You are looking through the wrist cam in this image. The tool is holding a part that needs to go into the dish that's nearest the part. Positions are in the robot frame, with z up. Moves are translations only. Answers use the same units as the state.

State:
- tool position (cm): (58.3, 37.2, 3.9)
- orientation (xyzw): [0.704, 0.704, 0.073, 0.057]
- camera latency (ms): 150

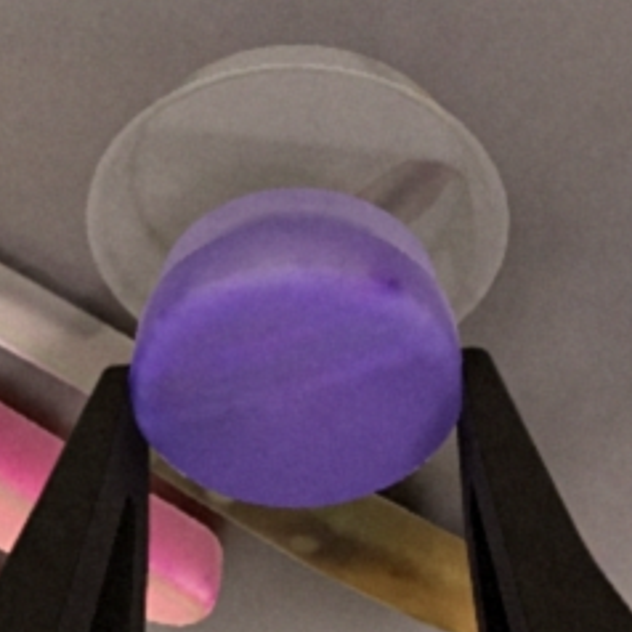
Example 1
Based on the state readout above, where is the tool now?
(58.3, 37.2, 3.9)
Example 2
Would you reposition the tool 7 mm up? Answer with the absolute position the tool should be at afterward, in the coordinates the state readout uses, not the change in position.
(58.3, 37.2, 4.6)
